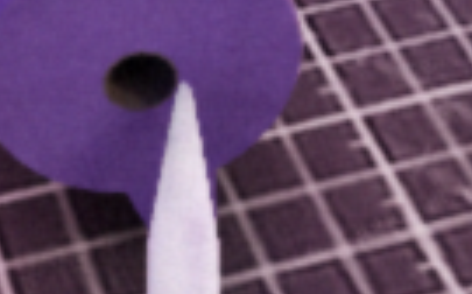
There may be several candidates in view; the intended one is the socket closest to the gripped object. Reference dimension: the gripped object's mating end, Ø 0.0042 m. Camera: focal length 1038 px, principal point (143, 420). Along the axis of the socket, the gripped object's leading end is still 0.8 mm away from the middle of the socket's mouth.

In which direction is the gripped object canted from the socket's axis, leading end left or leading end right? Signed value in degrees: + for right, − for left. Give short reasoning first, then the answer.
Leading end at (184, 85)
10 mm back along its center line: (183, 167)
If it were straight, that would be at (200, 163)
The difference has a component of 17.2 px left
At about 10.9 px/mm, that's 17.2 / 10.9 = 1.6 mm
Its back end leans asin(1.6 / 10) = 9° that way, so its leading end points right
So: 9

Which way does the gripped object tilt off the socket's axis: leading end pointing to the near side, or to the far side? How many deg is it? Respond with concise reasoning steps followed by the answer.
Leading end at (184, 85)
10 mm back along its center line: (183, 167)
If it were straight, that would be at (200, 163)
The difference has a component of 2.0 px to the far side
At about 7.45 px/mm, that's 2.0 / 7.45 = 0.3 mm
Its back end leans asin(0.3 / 10) = 2° that way, so its leading end points to the near side
So: near side, 2°

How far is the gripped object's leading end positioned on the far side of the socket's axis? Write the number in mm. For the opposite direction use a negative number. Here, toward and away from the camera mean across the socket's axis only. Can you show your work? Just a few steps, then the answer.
Leading end at (184, 85), socket at (140, 81)
Gap along the axis ≈ 0.8 mm
Pushed straight in, it lands at (183, 79)
Its miss has a component of 7.1 px to the far side
Scale that way ≈ 7.86 px/mm
Offset = 7.1 / 7.86 = 0.9 mm
So: 0.9

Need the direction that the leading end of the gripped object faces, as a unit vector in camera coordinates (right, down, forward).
[0.02, -0.90, 0.44]
